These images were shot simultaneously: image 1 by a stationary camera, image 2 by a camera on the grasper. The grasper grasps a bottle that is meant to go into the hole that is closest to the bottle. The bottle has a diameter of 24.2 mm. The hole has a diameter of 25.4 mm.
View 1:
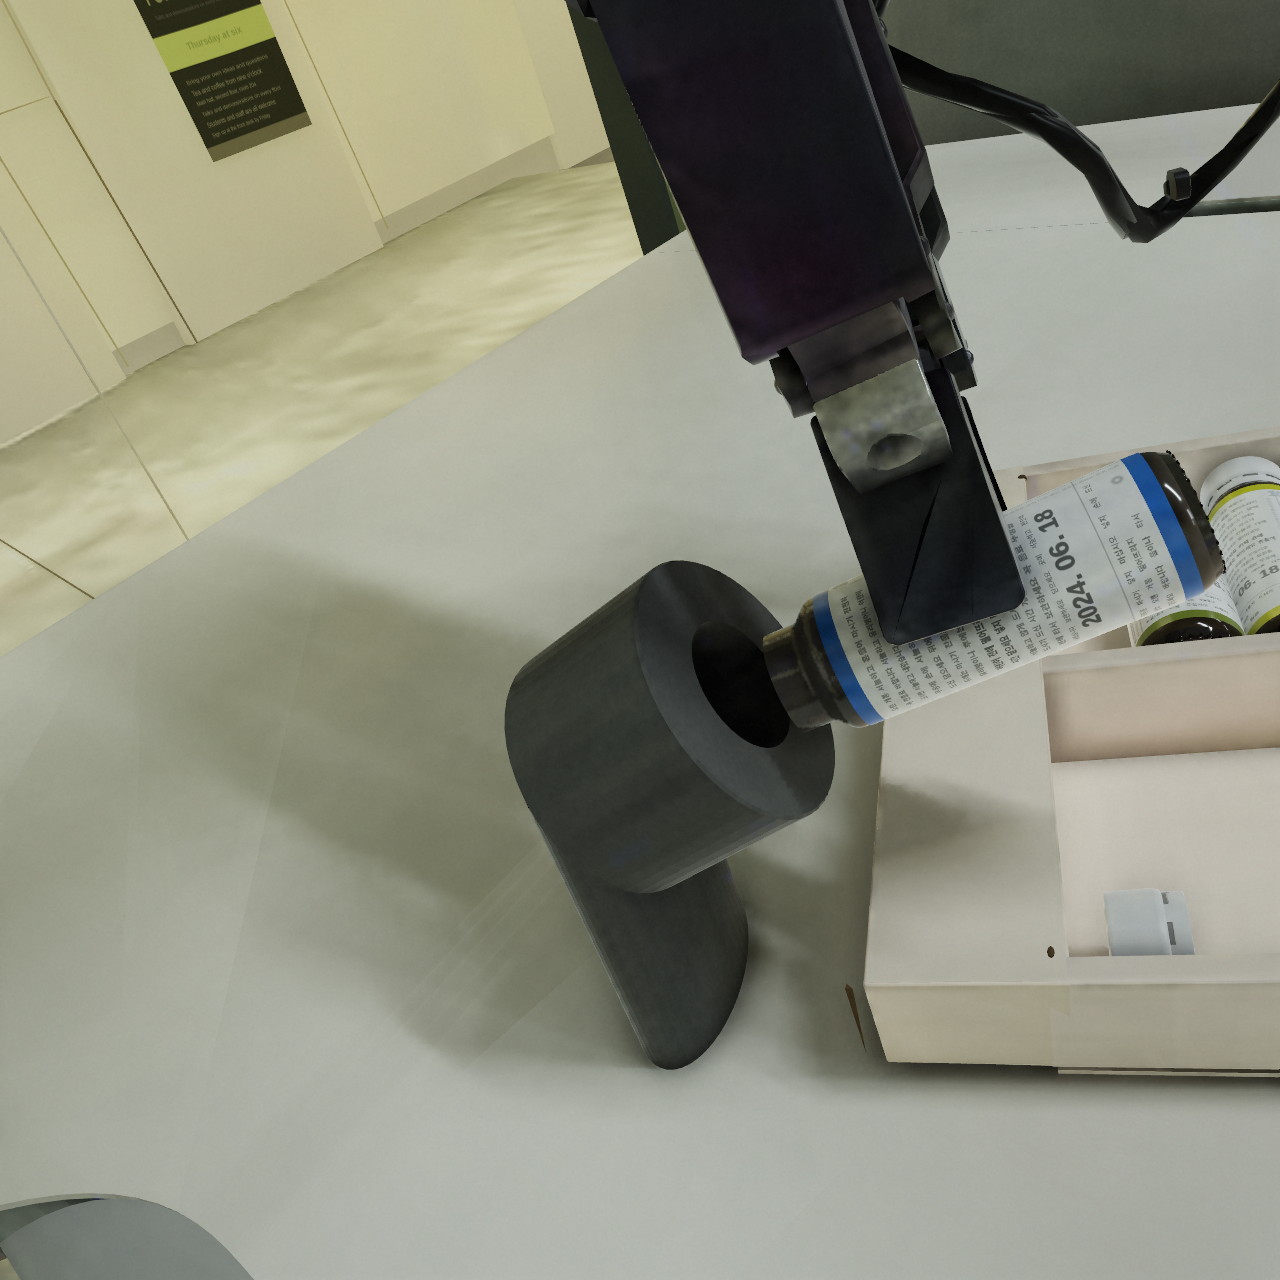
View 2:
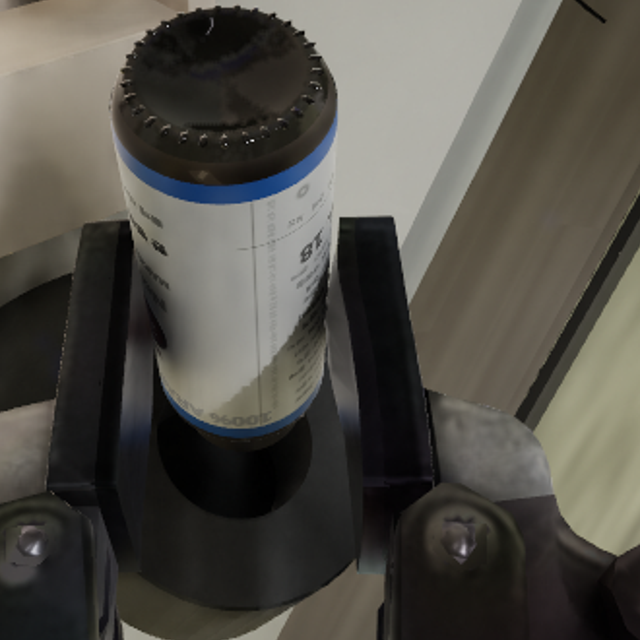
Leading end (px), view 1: (786, 683)
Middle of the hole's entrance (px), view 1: (742, 683)
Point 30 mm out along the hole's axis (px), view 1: (876, 599)
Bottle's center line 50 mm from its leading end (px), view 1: (1068, 565)
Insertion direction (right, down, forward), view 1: [-0.68, 0.48, 0.55]
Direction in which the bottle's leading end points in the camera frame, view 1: [-0.86, 0.39, 0.34]
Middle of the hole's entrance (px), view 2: (235, 437)
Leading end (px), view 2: (243, 396)
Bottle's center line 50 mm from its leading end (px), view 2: (229, 194)
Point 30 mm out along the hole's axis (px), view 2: (284, 369)
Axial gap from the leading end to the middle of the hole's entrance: 7.5 mm
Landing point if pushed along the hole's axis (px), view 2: (233, 412)
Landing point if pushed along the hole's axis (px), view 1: (754, 702)
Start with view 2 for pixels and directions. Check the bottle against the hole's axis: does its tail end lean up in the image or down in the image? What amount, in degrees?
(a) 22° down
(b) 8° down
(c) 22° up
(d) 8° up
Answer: d
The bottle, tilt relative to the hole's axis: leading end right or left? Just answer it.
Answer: Right
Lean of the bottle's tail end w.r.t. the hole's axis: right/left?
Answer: Left
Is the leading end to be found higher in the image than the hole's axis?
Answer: Yes
